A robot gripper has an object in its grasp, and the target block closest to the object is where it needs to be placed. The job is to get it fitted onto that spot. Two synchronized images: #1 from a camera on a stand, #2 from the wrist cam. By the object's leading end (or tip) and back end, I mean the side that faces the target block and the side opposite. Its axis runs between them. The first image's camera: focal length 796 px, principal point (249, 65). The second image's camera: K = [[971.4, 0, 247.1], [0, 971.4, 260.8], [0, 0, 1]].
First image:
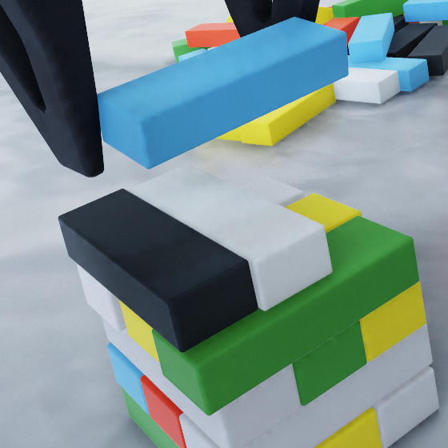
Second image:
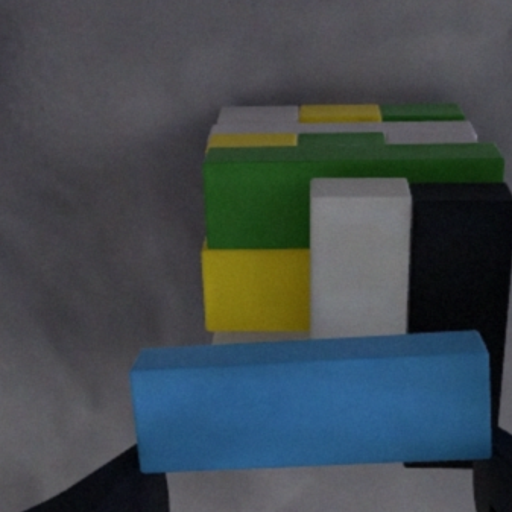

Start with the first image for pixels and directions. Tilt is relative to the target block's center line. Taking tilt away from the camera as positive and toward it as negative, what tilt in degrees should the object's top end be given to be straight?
+8°
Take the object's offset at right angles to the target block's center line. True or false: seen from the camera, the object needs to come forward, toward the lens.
False
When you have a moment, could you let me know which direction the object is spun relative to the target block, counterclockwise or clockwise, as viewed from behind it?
Counterclockwise
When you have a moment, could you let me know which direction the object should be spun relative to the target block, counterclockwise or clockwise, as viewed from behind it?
Clockwise
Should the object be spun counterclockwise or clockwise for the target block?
Clockwise
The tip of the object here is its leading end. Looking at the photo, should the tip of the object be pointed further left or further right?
It should be pointed further right.
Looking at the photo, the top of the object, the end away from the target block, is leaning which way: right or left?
right
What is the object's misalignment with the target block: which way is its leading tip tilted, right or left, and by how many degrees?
Left, 5 degrees
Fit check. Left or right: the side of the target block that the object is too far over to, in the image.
Left
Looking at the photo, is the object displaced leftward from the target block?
Yes
